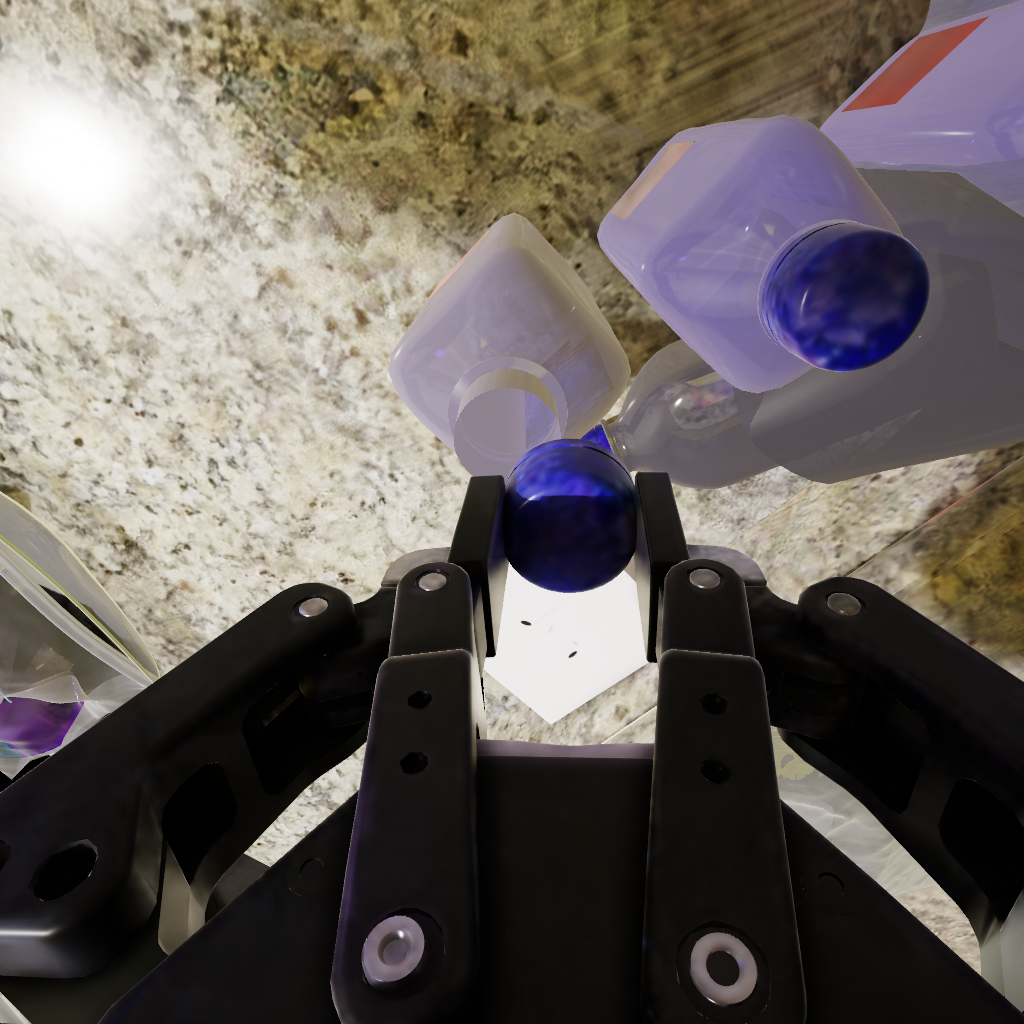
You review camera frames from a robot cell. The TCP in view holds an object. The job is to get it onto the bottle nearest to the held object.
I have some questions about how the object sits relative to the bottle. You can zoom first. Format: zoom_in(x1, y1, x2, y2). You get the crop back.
zoom_in(310, 240, 730, 660)
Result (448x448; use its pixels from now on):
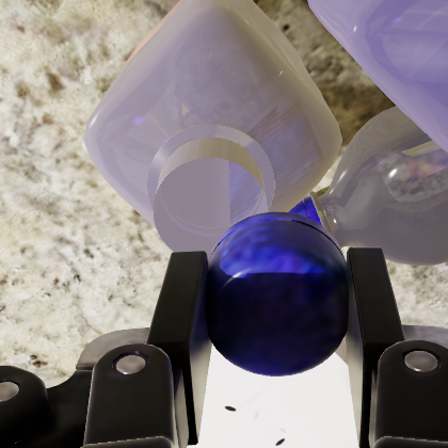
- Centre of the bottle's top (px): (210, 213)
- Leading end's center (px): (276, 275)
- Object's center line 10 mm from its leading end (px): (275, 298)
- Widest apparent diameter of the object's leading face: 140 px
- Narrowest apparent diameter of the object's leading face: 121 px
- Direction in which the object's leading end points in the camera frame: [0.09, -0.50, 0.86]
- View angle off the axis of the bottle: 22°
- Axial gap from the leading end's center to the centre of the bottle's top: 10.8 mm
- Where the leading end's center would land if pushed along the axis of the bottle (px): (272, 254)
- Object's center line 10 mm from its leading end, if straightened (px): (280, 297)
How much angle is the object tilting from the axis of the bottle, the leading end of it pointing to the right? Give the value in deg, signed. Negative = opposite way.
5
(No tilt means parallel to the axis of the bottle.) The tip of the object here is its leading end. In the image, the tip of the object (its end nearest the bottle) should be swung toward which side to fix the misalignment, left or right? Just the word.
left
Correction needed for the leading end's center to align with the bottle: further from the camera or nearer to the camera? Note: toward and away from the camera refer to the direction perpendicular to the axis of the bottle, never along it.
Nearer
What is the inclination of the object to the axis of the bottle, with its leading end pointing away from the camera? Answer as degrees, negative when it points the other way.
-1
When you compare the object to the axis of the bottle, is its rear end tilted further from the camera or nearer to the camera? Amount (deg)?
1° further
